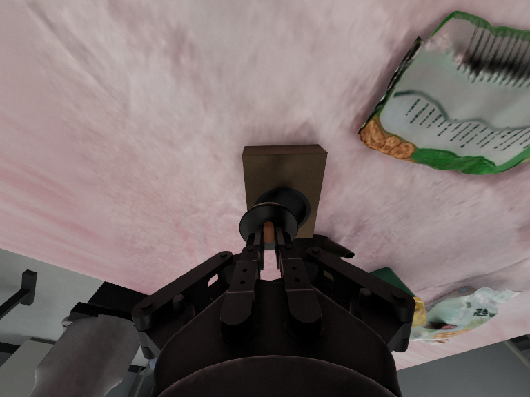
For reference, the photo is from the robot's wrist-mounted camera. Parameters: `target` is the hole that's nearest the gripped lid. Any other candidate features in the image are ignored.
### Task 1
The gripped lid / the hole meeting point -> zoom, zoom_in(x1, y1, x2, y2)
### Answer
zoom_in(190, 130, 330, 270)
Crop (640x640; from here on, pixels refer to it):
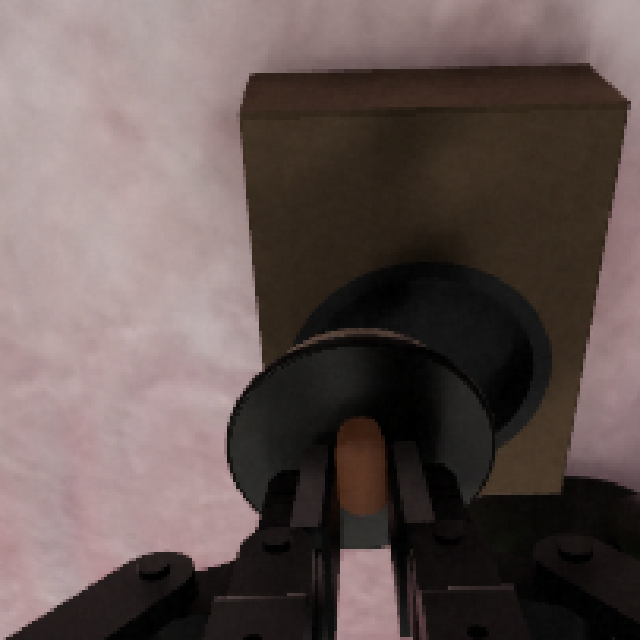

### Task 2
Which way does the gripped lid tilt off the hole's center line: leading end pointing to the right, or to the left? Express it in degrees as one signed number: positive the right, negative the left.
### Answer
0

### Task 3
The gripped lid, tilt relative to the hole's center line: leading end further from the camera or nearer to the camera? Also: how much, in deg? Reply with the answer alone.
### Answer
2° further

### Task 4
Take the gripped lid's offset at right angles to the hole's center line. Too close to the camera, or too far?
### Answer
Too close.

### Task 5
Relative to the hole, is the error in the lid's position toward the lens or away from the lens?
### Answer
Toward the lens

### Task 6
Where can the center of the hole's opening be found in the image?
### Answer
[419, 377]

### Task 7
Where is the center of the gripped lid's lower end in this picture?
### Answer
[359, 416]

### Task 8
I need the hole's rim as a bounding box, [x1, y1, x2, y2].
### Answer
[306, 278, 532, 461]

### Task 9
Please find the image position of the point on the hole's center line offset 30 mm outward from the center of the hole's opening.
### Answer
[433, 455]

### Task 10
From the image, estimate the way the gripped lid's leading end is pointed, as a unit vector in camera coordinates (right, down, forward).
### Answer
[-0.01, -0.50, 0.86]

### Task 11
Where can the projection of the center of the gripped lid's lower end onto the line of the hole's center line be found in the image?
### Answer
[430, 438]

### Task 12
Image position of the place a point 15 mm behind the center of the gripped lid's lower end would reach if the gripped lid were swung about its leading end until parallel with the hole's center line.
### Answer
[362, 461]

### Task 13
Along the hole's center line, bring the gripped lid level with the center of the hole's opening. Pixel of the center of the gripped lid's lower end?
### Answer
[356, 355]

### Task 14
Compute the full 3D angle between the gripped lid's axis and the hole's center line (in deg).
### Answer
2
